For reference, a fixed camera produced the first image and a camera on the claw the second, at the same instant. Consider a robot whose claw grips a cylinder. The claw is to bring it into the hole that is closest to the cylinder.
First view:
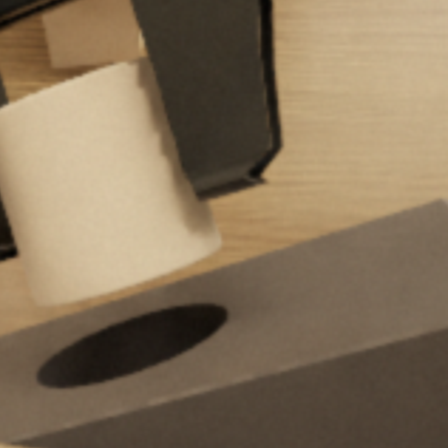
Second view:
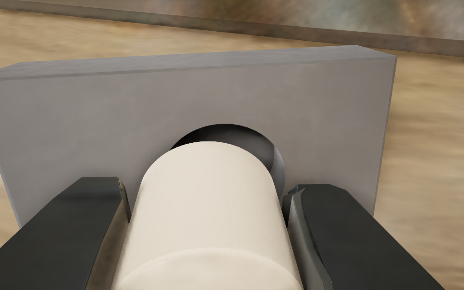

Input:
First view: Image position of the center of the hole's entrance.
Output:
[129, 344]
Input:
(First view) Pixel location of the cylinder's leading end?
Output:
[127, 275]
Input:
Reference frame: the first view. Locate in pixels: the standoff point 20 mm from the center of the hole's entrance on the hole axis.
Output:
[88, 230]
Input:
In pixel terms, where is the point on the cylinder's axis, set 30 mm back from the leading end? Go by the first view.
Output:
[68, 90]
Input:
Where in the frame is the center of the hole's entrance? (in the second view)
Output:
[223, 182]
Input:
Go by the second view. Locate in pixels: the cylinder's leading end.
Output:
[208, 198]
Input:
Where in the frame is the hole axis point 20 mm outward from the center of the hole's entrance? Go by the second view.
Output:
[229, 229]
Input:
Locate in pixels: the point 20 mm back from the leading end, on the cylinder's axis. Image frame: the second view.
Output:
[208, 268]
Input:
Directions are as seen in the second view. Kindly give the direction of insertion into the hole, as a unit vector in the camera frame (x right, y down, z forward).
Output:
[-0.08, -0.39, 0.92]
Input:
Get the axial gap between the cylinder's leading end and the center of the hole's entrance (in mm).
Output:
12 mm
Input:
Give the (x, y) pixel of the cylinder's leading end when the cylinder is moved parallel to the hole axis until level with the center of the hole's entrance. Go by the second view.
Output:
[207, 174]
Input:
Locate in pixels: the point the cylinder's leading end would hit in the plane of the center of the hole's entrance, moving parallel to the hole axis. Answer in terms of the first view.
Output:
[151, 342]
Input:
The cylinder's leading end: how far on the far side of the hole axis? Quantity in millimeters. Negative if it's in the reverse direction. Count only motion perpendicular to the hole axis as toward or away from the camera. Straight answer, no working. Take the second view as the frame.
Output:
-2
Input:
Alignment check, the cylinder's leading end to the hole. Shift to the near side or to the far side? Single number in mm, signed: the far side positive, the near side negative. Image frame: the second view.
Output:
2
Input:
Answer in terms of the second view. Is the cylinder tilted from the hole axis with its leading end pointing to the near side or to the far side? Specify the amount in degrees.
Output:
near side, 5°
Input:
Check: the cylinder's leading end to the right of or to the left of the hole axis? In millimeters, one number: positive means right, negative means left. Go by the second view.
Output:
-4
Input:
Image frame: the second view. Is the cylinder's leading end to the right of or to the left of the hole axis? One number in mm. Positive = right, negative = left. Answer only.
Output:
-4
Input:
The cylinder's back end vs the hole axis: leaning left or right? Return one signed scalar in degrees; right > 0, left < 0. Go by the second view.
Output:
-1
